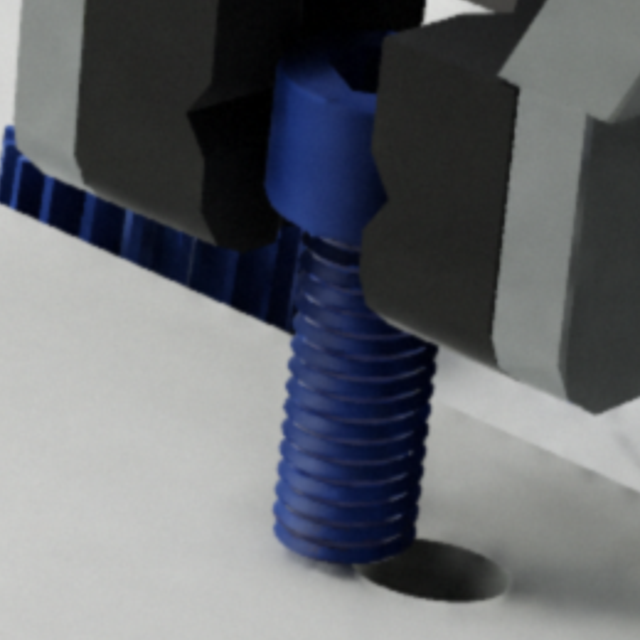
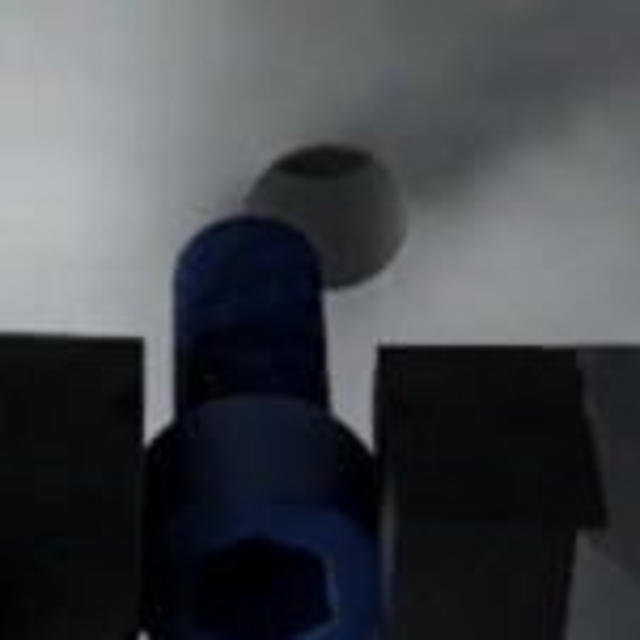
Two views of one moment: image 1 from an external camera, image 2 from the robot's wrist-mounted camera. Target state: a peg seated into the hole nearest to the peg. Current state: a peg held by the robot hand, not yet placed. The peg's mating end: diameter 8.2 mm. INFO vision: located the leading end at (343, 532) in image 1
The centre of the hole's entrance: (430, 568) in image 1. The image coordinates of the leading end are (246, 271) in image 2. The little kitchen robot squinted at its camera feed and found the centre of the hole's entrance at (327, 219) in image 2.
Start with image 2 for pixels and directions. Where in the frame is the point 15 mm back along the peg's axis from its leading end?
(252, 430)
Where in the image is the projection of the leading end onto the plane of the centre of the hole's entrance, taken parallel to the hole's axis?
(246, 262)
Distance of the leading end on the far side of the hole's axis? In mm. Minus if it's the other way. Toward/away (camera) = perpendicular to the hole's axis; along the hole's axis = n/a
2.5
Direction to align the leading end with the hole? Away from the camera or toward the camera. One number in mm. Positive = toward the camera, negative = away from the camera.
2.5
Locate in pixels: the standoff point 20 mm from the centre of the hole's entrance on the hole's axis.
(340, 399)
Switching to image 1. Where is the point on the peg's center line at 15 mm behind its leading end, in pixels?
(370, 293)
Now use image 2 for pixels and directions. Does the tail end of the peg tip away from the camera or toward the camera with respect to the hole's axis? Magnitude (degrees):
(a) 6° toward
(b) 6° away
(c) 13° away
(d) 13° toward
b
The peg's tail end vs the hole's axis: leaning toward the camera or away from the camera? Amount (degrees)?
6° away
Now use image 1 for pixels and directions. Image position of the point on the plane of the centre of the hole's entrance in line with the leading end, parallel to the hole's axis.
(340, 549)
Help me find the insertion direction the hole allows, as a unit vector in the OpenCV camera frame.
[-0.20, 0.92, 0.34]
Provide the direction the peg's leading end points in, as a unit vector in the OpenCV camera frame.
[-0.15, 0.89, 0.43]
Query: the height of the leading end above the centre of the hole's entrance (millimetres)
1.1
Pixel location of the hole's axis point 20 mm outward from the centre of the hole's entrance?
(489, 240)
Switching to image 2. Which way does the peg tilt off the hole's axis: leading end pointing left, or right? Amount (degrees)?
0°
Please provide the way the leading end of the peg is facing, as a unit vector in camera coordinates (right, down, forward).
[0.06, -0.58, 0.81]
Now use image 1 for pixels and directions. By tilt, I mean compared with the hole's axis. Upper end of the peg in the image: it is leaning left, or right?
left
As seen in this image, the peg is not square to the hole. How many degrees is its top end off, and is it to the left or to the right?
3 degrees, to the left
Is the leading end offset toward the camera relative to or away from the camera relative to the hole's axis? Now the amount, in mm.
0.4 mm away
